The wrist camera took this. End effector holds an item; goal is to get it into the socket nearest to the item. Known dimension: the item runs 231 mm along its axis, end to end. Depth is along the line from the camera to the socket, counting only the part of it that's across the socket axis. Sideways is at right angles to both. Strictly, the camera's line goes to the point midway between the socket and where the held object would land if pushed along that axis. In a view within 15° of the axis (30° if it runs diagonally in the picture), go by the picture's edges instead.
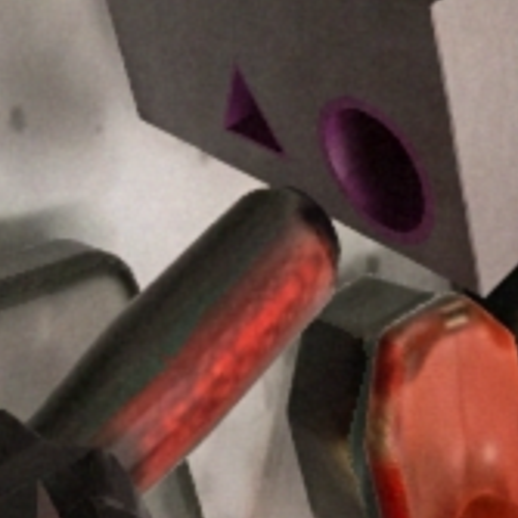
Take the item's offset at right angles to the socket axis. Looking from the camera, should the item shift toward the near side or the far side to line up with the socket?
Near side

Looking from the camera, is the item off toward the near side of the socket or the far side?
Far side

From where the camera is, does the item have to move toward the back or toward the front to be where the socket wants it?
front

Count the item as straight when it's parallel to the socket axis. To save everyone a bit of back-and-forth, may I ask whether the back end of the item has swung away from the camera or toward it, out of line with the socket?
Toward

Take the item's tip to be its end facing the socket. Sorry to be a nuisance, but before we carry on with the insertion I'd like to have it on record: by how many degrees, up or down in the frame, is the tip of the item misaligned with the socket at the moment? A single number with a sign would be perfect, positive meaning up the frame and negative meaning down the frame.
+10°

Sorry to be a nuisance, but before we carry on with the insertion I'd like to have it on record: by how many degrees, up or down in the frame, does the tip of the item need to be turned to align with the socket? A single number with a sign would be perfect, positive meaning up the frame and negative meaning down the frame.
-10°
